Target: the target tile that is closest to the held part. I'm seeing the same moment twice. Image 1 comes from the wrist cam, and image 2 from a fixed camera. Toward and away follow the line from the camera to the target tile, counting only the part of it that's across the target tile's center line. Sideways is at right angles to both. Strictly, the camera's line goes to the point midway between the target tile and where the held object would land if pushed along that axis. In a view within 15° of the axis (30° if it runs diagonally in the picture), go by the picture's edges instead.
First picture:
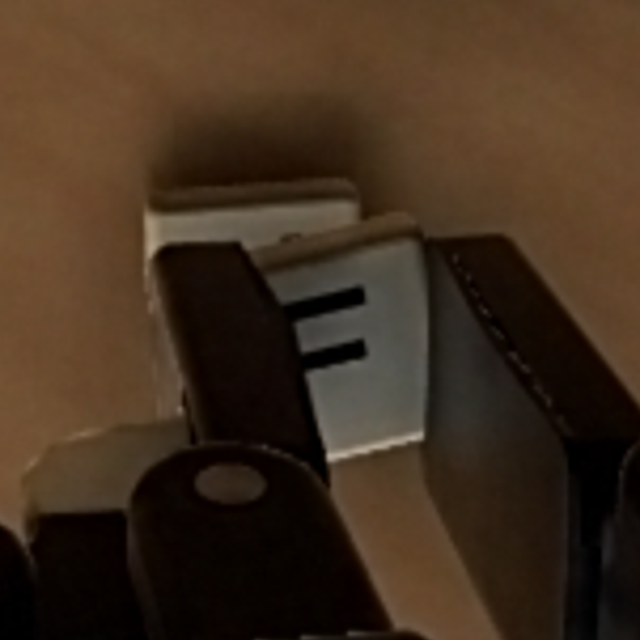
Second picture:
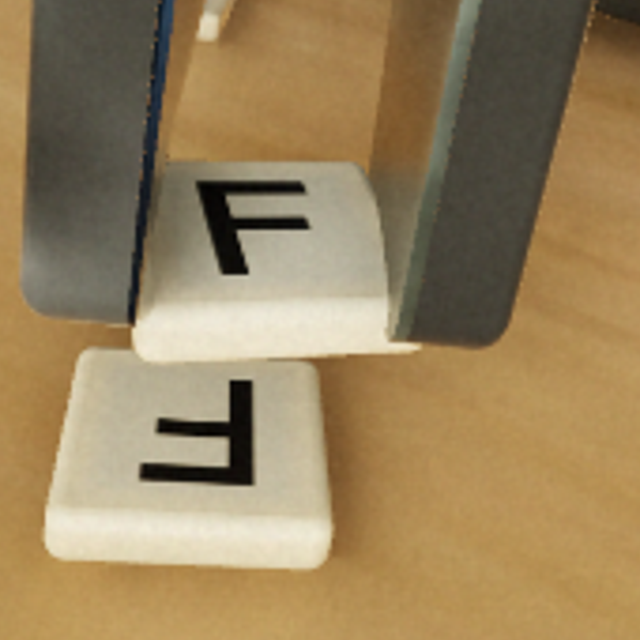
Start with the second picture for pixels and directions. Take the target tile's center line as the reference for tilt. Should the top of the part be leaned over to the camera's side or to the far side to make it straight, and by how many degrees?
To the far side, 1.8 degrees.

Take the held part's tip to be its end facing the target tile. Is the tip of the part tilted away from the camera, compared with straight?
Yes
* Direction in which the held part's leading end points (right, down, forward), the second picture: [-0.15, 0.87, 0.47]
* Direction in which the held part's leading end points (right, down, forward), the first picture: [-0.03, -0.27, 0.96]
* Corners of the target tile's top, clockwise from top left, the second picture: (79, 338), (320, 354), (338, 533), (40, 520)
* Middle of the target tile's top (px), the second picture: (197, 427)
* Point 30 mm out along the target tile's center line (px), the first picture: (324, 459)

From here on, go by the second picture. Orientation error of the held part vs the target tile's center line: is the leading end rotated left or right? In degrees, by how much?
Left, 0.5°
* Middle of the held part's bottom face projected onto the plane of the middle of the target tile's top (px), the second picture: (241, 414)

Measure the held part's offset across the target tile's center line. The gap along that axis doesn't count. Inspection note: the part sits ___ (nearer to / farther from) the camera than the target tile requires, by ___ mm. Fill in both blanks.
Farther from, 1.8 mm
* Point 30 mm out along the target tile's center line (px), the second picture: (240, 35)
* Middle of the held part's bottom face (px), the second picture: (260, 275)

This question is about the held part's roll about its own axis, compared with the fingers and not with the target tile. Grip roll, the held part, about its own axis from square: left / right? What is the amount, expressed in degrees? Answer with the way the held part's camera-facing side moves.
Right, 12.5°

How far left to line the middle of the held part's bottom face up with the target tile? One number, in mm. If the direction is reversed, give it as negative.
3.1

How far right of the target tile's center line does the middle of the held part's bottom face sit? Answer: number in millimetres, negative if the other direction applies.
3.1
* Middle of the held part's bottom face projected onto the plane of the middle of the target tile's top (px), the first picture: (294, 278)
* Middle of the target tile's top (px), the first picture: (258, 298)
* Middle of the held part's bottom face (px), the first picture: (320, 335)

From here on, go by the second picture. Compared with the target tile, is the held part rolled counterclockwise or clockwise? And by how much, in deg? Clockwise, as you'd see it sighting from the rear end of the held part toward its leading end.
Counterclockwise, 10.3°

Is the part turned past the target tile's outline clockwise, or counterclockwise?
counterclockwise
